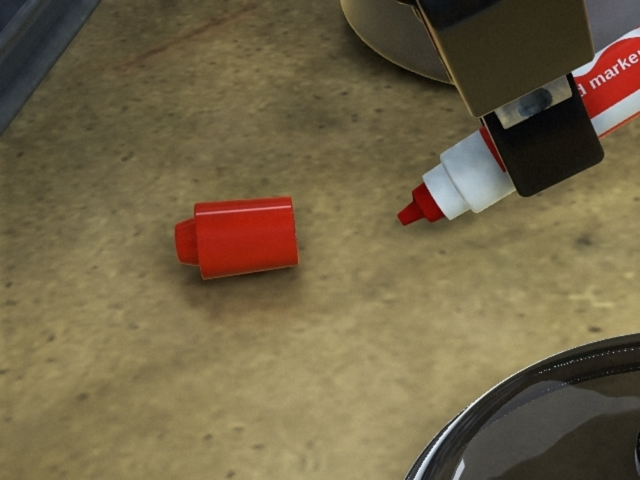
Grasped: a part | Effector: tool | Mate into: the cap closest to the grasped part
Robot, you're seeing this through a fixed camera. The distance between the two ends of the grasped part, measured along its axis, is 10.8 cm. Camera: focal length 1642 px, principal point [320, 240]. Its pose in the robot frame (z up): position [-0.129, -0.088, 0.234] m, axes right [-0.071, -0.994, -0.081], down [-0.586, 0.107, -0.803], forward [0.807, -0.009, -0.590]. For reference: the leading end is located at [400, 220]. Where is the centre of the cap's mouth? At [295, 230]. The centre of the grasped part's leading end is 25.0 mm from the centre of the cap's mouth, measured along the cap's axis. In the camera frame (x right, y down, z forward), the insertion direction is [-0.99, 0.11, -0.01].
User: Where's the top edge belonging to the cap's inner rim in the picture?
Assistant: [292, 202]
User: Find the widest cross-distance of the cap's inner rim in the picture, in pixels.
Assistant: 56 px
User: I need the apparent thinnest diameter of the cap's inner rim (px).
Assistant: 0 px
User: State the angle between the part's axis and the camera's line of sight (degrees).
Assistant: 82°
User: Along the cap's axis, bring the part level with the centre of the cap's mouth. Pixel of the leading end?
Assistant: [295, 231]
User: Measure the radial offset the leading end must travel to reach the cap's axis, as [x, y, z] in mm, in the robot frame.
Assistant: [-1.8, 0.0, 1.7]
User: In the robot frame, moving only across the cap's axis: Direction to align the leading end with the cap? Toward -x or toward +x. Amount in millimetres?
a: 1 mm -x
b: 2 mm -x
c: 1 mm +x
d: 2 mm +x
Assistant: b
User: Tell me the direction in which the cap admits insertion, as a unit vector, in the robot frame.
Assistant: [0.00, 1.00, 0.00]
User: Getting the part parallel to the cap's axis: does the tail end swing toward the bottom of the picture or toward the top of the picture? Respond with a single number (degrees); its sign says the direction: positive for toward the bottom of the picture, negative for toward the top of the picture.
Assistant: 26
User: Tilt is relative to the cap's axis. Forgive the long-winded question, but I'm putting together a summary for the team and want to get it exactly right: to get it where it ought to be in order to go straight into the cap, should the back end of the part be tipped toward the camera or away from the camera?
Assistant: Away
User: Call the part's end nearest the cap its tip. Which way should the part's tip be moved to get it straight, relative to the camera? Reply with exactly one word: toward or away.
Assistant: toward
